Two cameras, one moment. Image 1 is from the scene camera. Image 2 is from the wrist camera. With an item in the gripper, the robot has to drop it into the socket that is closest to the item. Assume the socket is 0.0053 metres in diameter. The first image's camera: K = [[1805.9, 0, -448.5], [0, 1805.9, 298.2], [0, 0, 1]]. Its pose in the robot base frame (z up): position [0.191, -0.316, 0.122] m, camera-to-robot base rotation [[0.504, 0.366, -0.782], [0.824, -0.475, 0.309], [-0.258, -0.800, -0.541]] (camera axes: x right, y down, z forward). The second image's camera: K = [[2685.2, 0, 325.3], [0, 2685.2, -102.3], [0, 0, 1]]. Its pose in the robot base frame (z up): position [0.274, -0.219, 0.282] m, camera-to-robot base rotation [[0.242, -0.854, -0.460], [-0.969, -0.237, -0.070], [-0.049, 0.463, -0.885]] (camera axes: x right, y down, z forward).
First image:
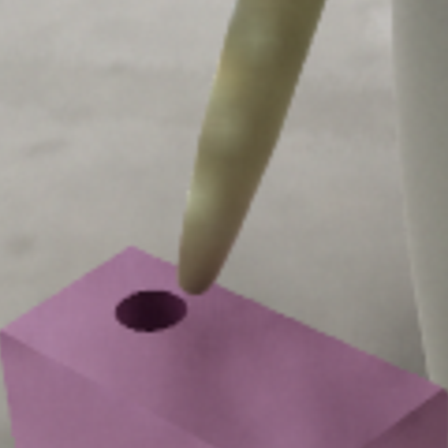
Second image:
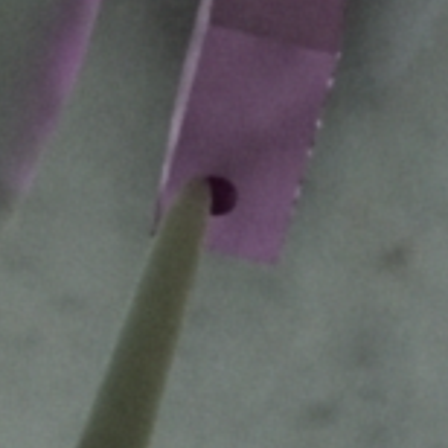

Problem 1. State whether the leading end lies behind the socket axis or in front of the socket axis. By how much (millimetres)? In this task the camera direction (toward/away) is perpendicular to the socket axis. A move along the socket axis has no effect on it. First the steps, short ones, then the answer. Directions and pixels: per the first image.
The first image: leading end at (192, 288), socket at (150, 310)
The second image: leading end at (198, 184), socket at (213, 195)
Let g be the gap along the axis, d the offset away from the first image's camera, and s the offset to the right in the first image
s ≈ 3.1 mm
In the first image it looks 1.4 mm out along the axis: 0.8 g + 0.6 d - 0.01 s = 1.4
In the second image it looks -1.9 mm across the axis (right is positive): -0.76 d - 0.64 s = -1.9
Solving: g = 1.9 mm, d = -0.1 mm
So: 0.1 mm in front
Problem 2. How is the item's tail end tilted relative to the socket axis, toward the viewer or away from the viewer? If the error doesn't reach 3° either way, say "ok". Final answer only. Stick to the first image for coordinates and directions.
toward
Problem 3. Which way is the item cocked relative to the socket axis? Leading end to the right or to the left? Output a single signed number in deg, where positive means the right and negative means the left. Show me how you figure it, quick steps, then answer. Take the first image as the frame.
Leading end at (192, 288)
10 mm back along its center line: (221, 191)
If it were straight, that would be at (183, 178)
The difference has a component of 36.9 px to the right
At about 14.67 px/mm, that's 36.9 / 14.67 = 2.5 mm
Its tail end leans asin(2.5 / 10) = 14° that way, so its leading end points to the left
So: -14
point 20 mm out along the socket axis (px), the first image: (128, 86)
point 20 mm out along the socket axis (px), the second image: (197, 303)
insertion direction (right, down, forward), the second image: [0.05, -0.46, 0.89]
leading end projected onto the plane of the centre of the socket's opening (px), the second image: (199, 174)
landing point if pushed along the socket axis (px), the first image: (193, 308)
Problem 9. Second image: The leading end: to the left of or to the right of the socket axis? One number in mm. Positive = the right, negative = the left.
-1.9
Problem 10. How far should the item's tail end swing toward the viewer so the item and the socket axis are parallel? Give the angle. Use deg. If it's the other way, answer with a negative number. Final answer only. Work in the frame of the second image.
-17
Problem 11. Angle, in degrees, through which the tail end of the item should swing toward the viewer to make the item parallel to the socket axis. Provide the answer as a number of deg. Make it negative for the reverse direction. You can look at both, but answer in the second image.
-17
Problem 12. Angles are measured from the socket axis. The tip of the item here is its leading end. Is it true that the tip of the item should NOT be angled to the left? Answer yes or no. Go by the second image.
no
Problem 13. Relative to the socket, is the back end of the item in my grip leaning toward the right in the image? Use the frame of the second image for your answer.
No
